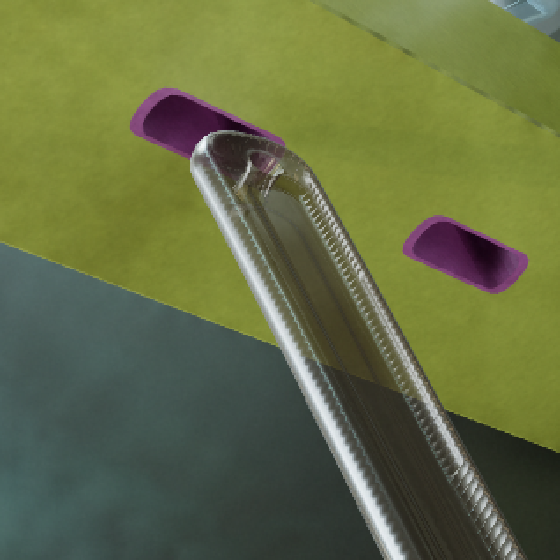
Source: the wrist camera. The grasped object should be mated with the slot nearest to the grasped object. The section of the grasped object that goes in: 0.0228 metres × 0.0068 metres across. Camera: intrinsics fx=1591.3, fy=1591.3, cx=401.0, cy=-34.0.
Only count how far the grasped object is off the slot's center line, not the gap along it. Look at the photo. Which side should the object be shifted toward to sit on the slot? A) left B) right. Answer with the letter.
A
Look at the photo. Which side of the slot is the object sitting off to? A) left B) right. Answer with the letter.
B
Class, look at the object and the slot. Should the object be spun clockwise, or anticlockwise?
clockwise
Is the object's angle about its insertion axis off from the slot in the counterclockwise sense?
Yes.
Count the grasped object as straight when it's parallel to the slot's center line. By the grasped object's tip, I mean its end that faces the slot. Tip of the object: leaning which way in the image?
Left
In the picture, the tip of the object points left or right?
left
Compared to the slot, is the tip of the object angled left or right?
Left.
